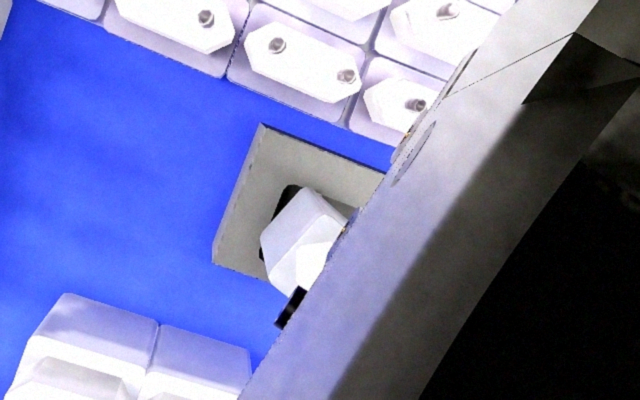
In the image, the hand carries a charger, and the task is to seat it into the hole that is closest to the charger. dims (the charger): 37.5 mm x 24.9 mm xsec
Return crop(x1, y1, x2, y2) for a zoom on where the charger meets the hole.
crop(150, 90, 440, 380)
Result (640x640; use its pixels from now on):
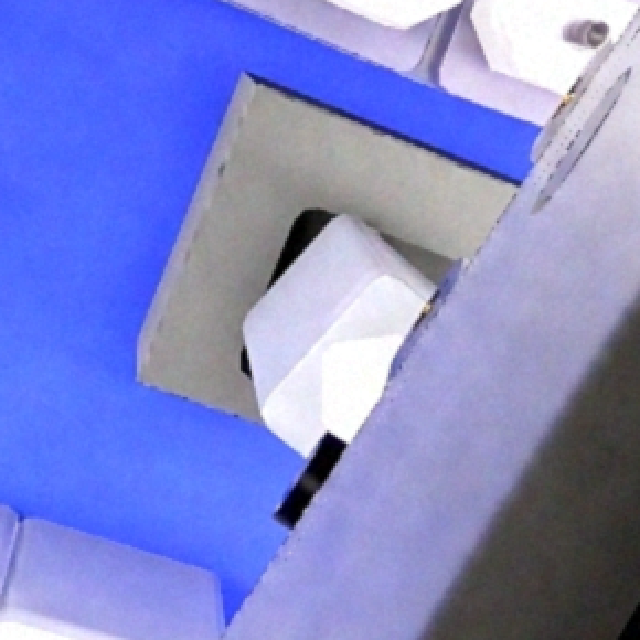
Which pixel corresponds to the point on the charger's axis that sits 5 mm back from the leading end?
[384, 352]
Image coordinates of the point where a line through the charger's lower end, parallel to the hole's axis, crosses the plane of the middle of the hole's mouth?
[377, 340]
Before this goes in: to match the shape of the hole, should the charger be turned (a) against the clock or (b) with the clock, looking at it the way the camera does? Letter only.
a
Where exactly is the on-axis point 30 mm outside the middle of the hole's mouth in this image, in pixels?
[425, 387]
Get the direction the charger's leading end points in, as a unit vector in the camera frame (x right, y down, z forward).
[-0.15, -0.20, 0.97]
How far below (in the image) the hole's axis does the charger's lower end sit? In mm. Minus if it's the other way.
1.0
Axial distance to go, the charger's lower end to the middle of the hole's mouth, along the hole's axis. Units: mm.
1.9 mm
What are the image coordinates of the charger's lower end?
[379, 343]
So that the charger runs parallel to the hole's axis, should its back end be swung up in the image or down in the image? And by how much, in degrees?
Up, 1 degree
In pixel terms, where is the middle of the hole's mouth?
[390, 333]
